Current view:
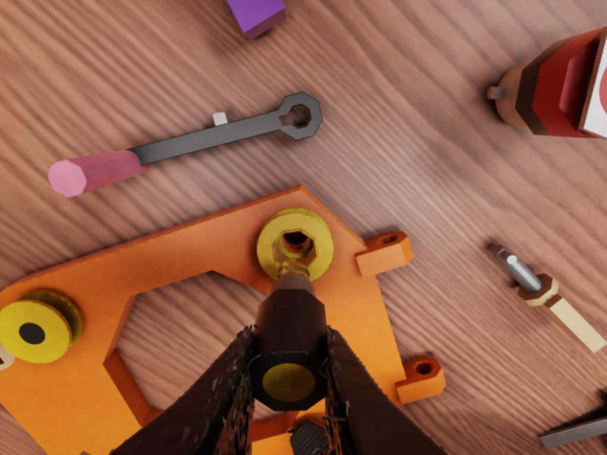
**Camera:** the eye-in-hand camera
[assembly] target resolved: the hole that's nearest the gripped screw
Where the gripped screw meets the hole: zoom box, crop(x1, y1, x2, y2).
crop(200, 220, 380, 400)
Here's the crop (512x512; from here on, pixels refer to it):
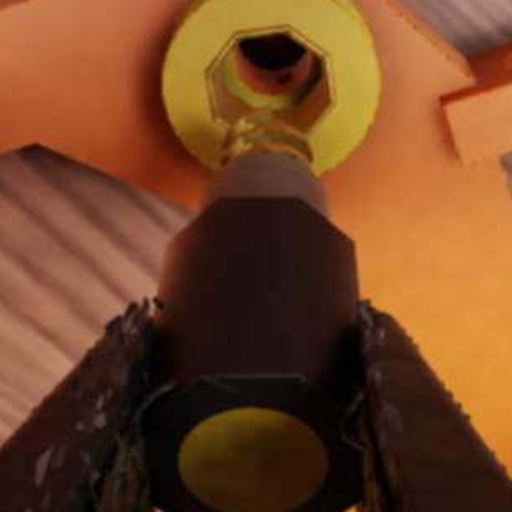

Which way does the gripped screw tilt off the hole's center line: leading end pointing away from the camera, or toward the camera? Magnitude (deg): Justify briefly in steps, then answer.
If it were straight, the gripped screw would be seen about 24° from end-on
It's seen about 31° from end-on
Its rear end leans 31 - 24 = 7° away from the camera, so its leading end points toward the camera
=> toward, 7°

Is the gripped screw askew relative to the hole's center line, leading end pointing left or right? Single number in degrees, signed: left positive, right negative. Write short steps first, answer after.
Leading end at [267, 141]
50 mm back along its center line: [254, 432]
If it were straight, that would be at [258, 377]
The difference has a component of 2.3 px left
At about 11.24 px/mm, that's 2.3 / 11.24 = 0.2 mm
Its rear end leans asin(0.2 / 50) = 0° that way
=> 0

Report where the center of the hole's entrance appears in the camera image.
[270, 88]

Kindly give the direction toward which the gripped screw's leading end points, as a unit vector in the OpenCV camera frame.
[0.00, -0.41, 0.91]

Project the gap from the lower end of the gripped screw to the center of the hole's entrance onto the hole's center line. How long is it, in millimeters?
19.2 mm

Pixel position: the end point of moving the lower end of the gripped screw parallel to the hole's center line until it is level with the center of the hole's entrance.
[269, 90]

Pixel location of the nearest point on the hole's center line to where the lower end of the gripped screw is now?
[269, 139]
